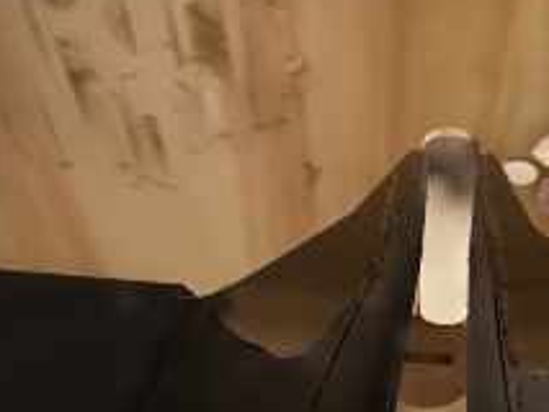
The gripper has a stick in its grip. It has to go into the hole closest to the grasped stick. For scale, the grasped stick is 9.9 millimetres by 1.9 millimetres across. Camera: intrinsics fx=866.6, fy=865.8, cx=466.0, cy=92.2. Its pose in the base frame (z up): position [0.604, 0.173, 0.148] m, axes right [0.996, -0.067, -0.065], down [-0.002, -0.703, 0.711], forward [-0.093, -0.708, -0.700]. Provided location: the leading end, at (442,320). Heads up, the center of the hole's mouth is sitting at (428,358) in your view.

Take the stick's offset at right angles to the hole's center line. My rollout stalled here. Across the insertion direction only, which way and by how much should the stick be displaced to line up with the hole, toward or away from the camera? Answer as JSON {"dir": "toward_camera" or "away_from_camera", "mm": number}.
{"dir": "toward_camera", "mm": 2.1}

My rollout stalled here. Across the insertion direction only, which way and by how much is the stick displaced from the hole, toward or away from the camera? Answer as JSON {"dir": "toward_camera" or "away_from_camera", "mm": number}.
{"dir": "away_from_camera", "mm": 2.1}

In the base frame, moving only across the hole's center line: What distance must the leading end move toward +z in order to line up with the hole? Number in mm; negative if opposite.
2.3

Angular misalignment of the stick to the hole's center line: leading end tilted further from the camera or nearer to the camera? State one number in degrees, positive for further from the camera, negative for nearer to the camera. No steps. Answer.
-0.3

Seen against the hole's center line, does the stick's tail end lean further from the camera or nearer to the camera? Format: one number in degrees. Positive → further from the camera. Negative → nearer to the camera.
0.3

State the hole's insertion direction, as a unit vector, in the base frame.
[-0.10, -0.99, 0.00]

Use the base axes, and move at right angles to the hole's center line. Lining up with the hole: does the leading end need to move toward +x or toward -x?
-x

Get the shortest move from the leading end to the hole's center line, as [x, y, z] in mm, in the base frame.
[-2.7, 0.3, 2.3]

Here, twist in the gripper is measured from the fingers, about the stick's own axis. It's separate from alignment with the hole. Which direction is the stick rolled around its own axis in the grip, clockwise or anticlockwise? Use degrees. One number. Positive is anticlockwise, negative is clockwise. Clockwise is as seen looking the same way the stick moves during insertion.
0.5

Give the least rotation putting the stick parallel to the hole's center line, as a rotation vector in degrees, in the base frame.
[0, 0, 1]

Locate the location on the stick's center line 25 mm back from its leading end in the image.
(446,253)

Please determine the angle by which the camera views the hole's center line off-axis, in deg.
27.4

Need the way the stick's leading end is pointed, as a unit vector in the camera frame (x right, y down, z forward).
[-0.05, 0.70, 0.71]

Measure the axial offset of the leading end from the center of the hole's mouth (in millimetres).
12.8

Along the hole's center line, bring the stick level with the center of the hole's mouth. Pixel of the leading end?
(441,349)

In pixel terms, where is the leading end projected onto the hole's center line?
(429,329)
